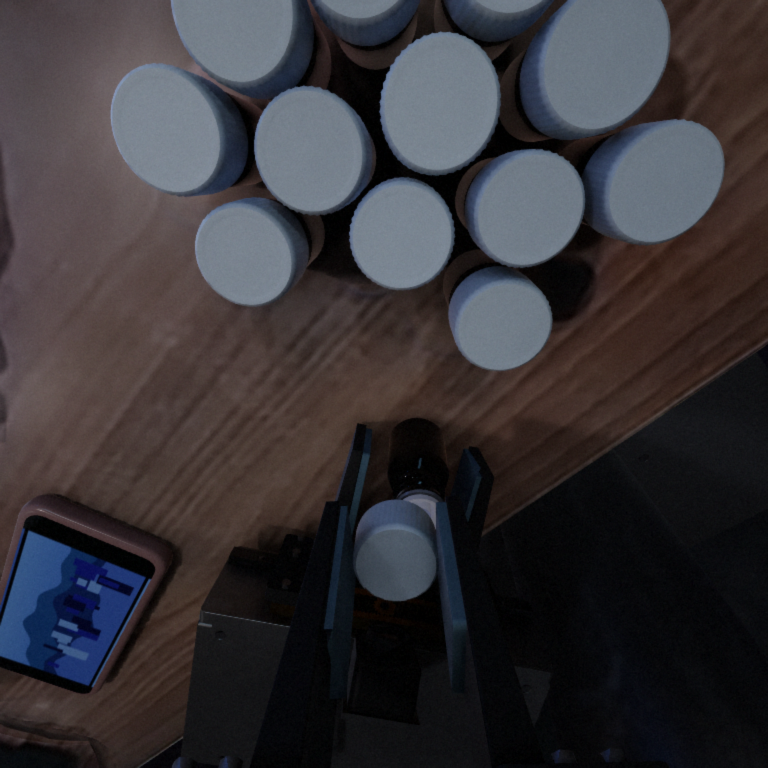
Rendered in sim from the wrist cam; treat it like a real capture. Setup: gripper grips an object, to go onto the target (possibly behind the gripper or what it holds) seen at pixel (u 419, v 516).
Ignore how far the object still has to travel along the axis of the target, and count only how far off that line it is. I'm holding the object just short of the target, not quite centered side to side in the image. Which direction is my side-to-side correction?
Rightward.

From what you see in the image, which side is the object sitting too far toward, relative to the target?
The left

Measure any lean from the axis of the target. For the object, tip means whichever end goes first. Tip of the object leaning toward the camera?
No
